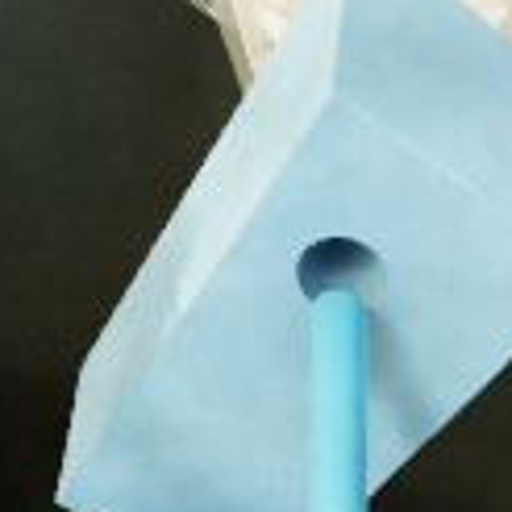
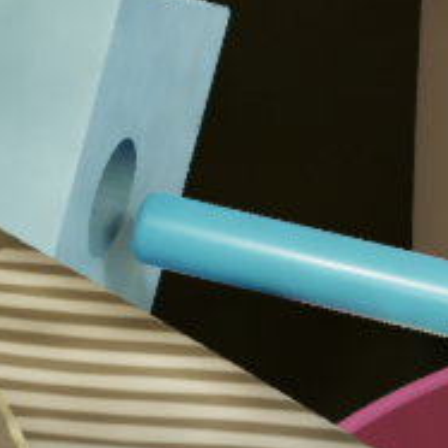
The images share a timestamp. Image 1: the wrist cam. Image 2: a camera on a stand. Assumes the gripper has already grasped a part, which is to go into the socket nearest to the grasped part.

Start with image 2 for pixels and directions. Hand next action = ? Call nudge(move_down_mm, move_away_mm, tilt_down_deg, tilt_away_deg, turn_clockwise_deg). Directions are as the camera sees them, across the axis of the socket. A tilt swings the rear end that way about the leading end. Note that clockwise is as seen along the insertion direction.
nudge(-1.8, -1.2, 3, -4, 0)
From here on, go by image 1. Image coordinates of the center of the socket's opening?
[342, 277]
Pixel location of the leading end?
[339, 307]
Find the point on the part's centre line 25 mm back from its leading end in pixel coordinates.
[338, 464]
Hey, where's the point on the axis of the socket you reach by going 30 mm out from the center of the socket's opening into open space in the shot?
[320, 464]
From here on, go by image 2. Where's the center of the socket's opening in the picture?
[112, 198]
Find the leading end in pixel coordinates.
[138, 225]
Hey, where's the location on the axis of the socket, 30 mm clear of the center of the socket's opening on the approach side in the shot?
[403, 283]
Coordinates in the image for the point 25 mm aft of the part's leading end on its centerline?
[386, 283]
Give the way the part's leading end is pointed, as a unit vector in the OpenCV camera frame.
[-0.97, -0.23, 0.08]
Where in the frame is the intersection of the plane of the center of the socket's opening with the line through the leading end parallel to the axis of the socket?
[110, 216]
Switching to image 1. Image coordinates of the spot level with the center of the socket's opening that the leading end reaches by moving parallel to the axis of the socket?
[341, 290]
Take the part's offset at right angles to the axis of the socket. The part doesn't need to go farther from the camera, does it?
No, it doesn't.
